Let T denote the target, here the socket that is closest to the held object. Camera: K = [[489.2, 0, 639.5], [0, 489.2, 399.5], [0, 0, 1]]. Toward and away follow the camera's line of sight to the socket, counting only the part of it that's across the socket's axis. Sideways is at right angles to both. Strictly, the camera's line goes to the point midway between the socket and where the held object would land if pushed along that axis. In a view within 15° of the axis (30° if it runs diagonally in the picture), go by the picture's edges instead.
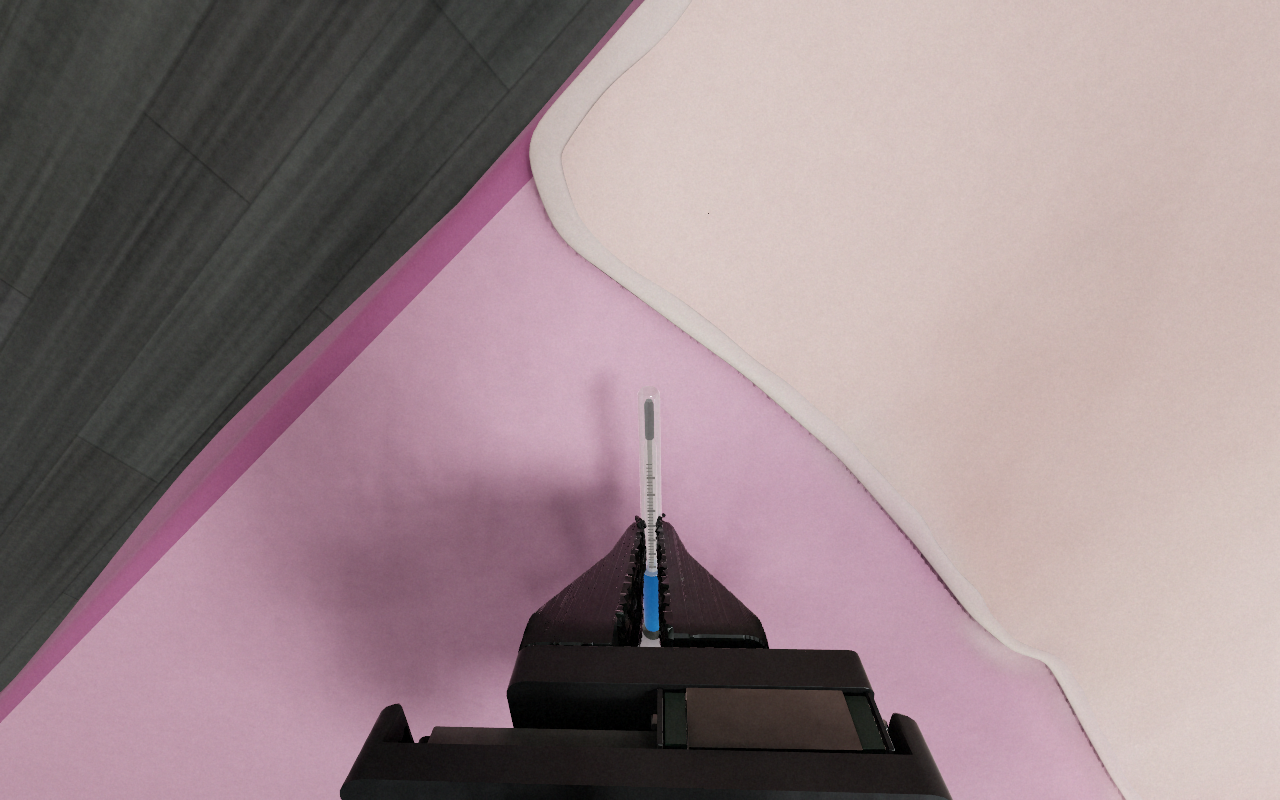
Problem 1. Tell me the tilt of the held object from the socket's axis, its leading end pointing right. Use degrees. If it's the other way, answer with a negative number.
14.2

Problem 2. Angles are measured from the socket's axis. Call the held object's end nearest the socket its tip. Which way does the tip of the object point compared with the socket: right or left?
Right

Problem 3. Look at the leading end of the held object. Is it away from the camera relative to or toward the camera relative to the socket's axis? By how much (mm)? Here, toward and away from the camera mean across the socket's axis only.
Away, 1.5 mm

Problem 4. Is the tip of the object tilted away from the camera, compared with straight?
No

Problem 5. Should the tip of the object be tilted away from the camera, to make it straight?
Yes
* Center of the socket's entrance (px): [652, 628]
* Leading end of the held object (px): [653, 624]
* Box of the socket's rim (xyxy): [642, 618, 662, 639]
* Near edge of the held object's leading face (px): [649, 631]
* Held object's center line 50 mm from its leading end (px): [651, 553]
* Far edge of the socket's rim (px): [656, 619]
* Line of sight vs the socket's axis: 23.0°
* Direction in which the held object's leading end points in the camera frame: [0.03, 0.82, 0.58]
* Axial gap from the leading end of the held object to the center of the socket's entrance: 1.2 mm
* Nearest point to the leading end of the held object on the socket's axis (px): [652, 627]
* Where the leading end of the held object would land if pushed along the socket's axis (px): [652, 625]
